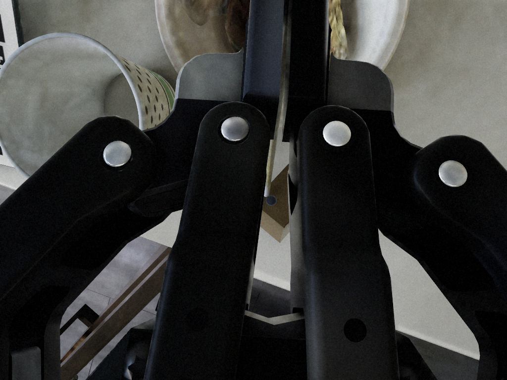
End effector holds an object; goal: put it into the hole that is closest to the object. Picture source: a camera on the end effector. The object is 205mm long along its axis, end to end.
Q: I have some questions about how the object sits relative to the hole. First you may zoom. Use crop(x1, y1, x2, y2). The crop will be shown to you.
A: crop(210, 140, 310, 240)
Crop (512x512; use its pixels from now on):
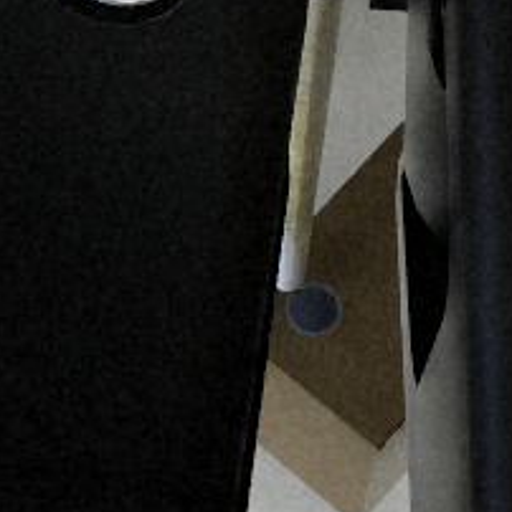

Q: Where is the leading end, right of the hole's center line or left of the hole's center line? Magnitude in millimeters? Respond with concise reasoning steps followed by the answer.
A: Leading end at (288, 275), hole at (313, 309)
Gap along the axis ≈ 2.2 mm
Pushed straight in, it lands at (287, 281)
Its miss has a component of 29.3 px left
Scale that way ≈ 7.73 px/mm
Offset = 29.3 / 7.73 = 3.8 mm
Answer: 3.8 mm left

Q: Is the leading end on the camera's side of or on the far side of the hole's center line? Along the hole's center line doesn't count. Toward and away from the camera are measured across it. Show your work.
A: Leading end at (288, 275), hole at (313, 309)
Gap along the axis ≈ 2.2 mm
Pushed straight in, it lands at (287, 281)
Its miss has a component of 24.6 px away from the camera
Scale that way ≈ 7.21 px/mm
Offset = 24.6 / 7.21 = 3.4 mm
Answer: Far side

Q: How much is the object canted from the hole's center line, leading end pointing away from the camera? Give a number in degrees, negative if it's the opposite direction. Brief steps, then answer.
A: If it were straight, the object would be seen about 21° from end-on
It's seen about 15° from end-on
Its rear end leans 21 - 15 = 6° towards the camera, so its leading end points away from the camera
Answer: +6

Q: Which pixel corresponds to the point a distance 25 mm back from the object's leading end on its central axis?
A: (293, 220)

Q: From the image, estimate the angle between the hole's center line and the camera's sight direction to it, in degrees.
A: 21

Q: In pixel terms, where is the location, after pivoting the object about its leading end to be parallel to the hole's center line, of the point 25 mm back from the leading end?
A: (295, 198)
